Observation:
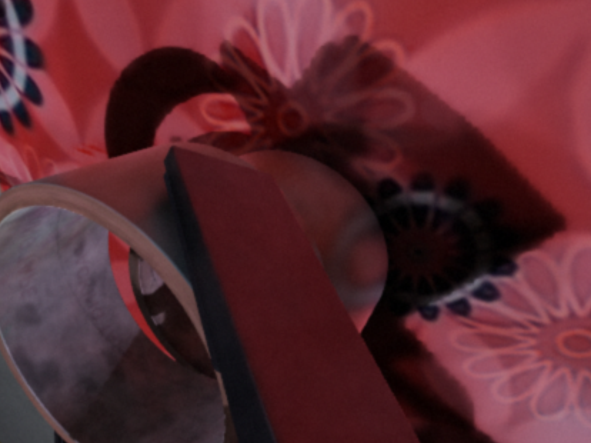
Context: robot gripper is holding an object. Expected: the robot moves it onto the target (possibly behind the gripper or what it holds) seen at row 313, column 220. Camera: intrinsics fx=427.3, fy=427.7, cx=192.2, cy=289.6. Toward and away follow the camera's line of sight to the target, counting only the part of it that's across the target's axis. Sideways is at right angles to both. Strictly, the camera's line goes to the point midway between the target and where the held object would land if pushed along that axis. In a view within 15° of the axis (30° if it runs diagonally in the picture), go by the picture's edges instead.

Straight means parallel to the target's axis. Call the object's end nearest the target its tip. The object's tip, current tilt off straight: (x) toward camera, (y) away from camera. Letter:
y

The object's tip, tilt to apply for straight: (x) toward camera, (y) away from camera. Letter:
x

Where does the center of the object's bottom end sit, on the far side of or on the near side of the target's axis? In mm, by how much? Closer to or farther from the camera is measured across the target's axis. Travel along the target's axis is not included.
12.9 mm to the near side

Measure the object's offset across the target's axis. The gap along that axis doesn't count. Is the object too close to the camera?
Yes.

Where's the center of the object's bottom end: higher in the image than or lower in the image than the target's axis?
higher

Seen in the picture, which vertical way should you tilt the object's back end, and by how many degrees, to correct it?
Down, 3°

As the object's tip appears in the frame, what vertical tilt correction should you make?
Tip tilted up

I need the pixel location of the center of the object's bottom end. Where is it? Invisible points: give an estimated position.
(196, 281)

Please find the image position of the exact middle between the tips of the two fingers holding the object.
(138, 298)

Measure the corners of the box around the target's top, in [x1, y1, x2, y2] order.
[128, 196, 343, 407]

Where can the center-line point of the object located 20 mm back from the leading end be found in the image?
(157, 309)

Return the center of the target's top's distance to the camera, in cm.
15.3 cm

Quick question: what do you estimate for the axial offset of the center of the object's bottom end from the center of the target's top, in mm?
9.1

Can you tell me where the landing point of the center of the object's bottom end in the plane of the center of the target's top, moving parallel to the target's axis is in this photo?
(211, 267)
